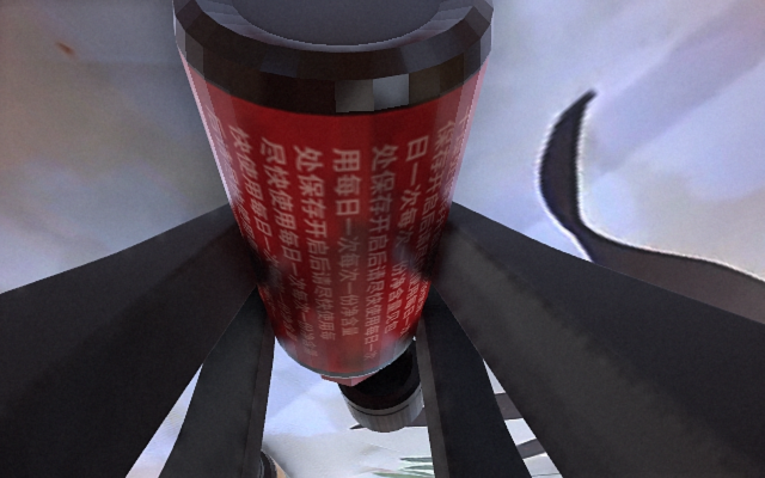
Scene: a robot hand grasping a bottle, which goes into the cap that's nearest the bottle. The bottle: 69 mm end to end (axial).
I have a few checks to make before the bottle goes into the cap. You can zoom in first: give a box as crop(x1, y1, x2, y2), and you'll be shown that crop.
crop(120, 58, 540, 478)
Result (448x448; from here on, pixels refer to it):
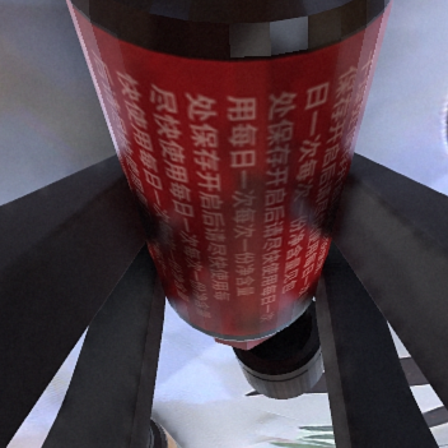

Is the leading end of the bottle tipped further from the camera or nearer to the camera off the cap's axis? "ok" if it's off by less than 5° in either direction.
further

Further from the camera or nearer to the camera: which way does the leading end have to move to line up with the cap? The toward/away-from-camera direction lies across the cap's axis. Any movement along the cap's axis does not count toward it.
further

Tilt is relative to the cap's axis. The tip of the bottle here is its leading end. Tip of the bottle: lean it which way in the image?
Right

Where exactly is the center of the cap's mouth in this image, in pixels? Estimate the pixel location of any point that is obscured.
(275,324)

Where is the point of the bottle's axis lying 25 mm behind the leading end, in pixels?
(240,238)

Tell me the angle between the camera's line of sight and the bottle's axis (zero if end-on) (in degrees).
23

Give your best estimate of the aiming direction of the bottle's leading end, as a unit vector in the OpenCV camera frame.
[-0.05, 0.60, 0.80]

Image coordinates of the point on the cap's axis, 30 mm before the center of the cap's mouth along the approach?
(254,237)

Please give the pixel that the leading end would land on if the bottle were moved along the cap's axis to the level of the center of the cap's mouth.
(251,336)
